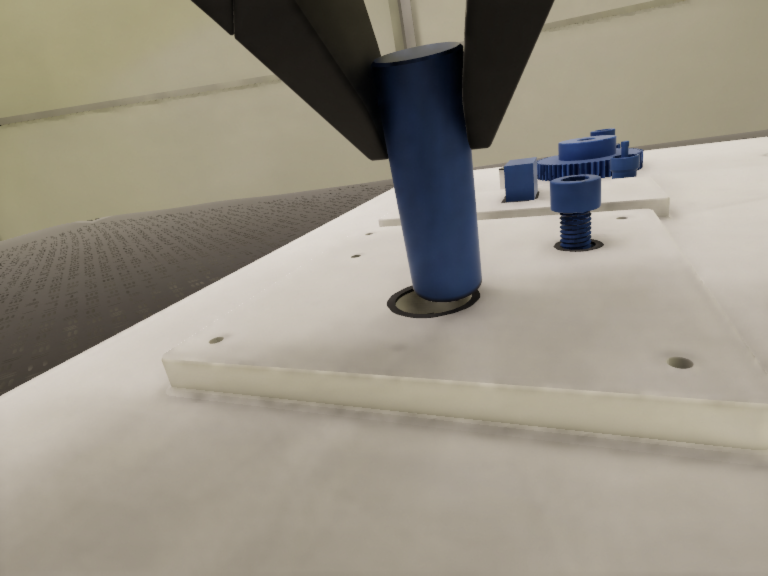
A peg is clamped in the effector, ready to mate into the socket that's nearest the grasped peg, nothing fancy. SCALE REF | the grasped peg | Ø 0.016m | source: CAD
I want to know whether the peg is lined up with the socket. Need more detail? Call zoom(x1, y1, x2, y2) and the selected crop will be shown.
zoom(280, 50, 690, 460)
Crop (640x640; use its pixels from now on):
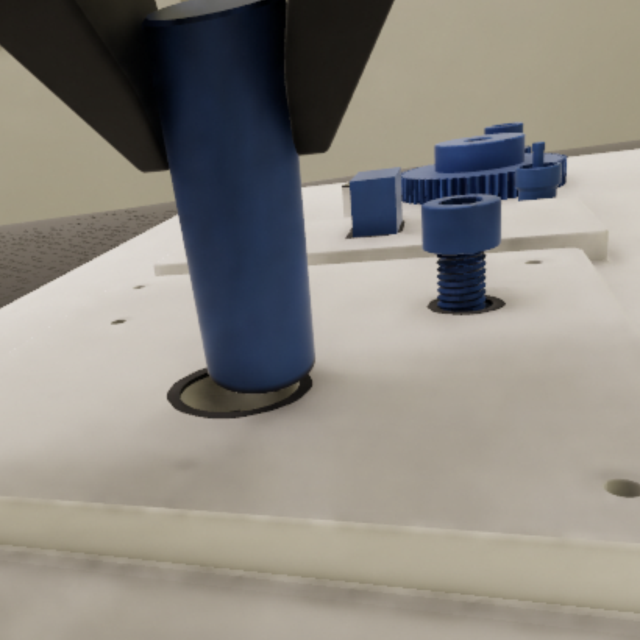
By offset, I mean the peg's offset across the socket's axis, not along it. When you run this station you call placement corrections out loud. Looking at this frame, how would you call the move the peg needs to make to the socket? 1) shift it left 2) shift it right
1
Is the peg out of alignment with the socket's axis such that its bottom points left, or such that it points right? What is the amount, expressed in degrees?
1.2° right
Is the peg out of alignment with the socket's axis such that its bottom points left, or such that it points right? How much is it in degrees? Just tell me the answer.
1.2° right
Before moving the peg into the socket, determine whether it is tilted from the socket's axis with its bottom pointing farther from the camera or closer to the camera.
farther
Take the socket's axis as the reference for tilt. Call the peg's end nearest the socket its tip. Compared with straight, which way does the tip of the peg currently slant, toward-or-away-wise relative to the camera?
Away from the camera
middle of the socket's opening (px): [238, 386]
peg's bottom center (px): [260, 364]
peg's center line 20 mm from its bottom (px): [244, 241]
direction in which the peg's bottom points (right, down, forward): [0.19, 0.81, 0.55]
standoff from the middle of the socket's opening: 3 mm
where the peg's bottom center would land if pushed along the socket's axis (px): [263, 384]
